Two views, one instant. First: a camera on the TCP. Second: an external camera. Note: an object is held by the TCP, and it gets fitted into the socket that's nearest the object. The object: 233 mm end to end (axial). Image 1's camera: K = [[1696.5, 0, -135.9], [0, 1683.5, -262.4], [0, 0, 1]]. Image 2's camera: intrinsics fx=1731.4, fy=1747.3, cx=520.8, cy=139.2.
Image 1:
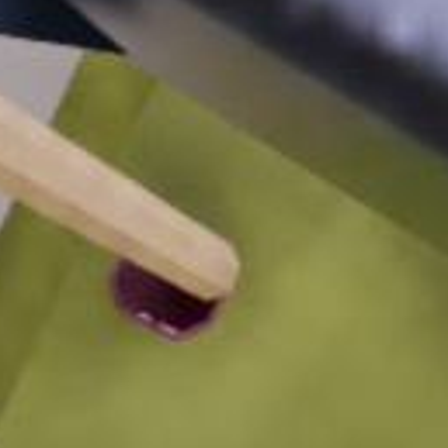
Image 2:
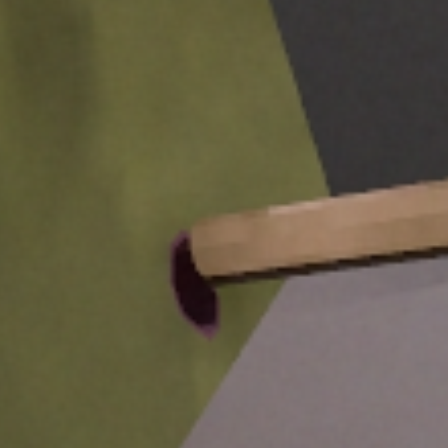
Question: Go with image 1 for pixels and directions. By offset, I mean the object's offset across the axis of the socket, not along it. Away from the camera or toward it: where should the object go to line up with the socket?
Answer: Away from it
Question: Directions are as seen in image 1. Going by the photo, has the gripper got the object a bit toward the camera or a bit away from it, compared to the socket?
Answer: A bit toward the camera, 3 mm.
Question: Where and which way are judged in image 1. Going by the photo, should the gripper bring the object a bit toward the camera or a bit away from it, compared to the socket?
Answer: A bit away from the camera, 3 mm.
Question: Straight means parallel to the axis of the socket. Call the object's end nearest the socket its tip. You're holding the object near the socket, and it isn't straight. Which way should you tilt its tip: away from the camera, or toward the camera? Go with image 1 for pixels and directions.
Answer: away
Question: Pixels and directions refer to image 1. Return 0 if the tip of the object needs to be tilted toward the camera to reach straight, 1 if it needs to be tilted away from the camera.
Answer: 1
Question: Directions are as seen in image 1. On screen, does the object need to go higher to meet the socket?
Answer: No
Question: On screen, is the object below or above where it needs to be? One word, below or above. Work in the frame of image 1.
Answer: above
